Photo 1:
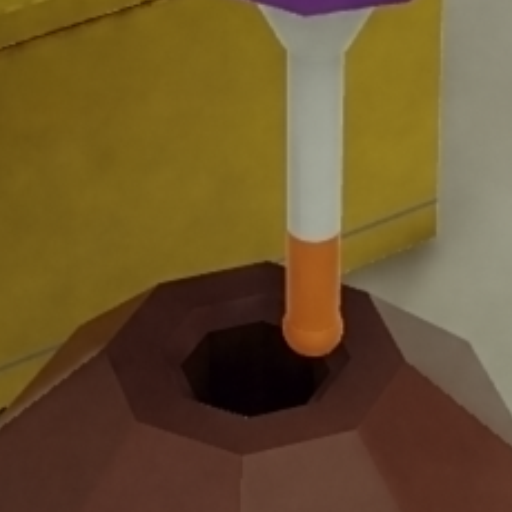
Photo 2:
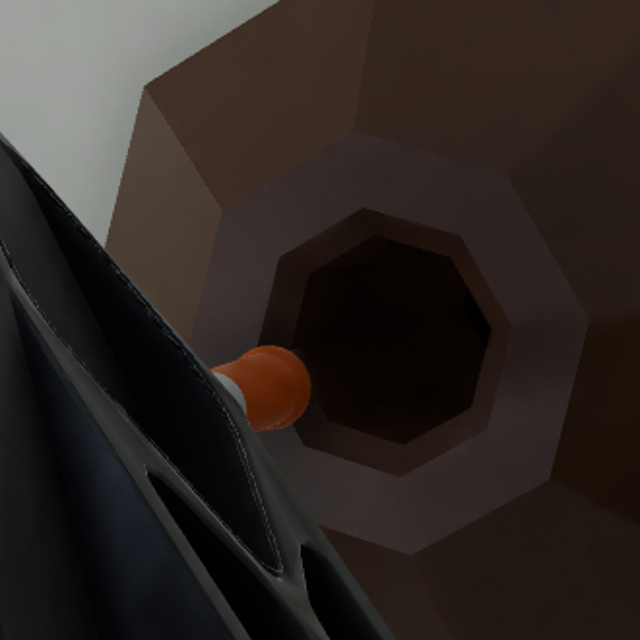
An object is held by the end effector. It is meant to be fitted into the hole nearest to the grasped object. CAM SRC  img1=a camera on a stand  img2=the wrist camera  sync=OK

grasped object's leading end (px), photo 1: (312, 349)
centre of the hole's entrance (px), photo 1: (255, 354)
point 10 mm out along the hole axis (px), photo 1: (251, 255)
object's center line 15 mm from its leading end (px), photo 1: (314, 192)
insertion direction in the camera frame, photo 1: [-0.07, 0.72, 0.69]
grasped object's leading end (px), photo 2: (282, 382)
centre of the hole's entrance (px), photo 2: (381, 341)
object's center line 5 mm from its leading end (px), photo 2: (253, 393)
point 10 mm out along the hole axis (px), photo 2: (327, 356)
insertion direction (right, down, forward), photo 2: [0.40, 0.05, 0.91]
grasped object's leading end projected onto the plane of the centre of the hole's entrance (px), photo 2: (298, 378)
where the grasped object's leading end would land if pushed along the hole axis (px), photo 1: (313, 377)
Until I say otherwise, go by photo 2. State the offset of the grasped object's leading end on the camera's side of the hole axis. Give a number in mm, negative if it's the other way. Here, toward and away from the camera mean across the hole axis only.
-5.3
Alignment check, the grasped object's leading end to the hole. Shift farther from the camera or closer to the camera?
closer
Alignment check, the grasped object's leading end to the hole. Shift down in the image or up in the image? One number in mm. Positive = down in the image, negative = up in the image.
-0.7
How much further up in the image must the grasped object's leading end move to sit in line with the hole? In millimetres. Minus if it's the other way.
0.7
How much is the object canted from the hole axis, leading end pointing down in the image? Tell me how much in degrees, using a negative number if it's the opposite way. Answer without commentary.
-2
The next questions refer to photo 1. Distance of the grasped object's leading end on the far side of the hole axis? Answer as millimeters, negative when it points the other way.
-3.0
